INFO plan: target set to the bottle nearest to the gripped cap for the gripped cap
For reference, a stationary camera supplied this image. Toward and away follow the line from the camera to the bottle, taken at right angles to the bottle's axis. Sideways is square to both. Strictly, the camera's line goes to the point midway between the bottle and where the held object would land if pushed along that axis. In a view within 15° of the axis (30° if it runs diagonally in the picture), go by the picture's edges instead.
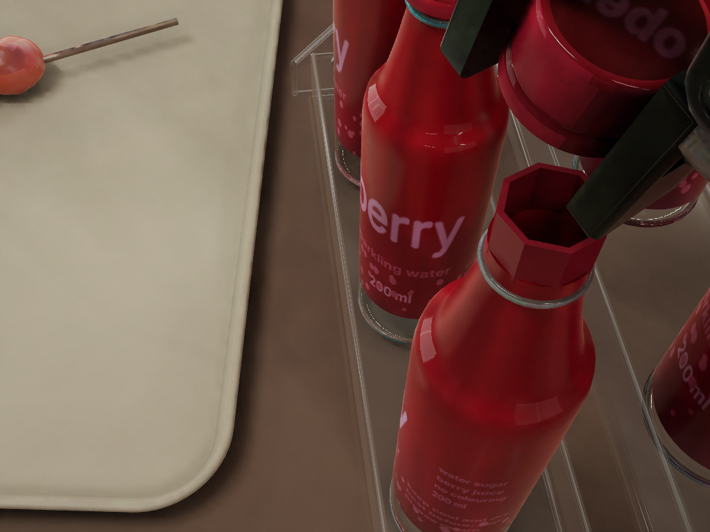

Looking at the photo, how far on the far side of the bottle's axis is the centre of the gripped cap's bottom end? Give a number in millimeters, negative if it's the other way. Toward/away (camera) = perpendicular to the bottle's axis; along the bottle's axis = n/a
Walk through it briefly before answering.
Leading end at [582, 82], bottle at [554, 206]
Gap along the axis ≈ 36.1 mm
Pushed straight on, it lands at [539, 215]
Its miss has a component of 13.0 px towards the camera
Scale that way ≈ 3.74 px/mm
Offset = 13.0 / 3.74 = 3.5 mm
=> -3.5
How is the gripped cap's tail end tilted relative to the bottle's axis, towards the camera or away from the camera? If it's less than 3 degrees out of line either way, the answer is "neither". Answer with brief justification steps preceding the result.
Leading end at [582, 82]
10 mm back along its center line: [607, 44]
If it were straight, that would be at [597, 34]
The difference has a component of 5.4 px towards the camera
At about 4.15 px/mm, that's 5.4 / 4.15 = 1.3 mm
Its tail end leans asin(1.3 / 10) = 7° that way, so its leading end points away from the camera
=> towards
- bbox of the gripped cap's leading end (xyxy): [497, 13, 665, 157]
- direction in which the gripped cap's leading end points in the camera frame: [-0.14, 0.39, 0.91]
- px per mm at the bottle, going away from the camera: 3.7
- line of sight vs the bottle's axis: 41 degrees
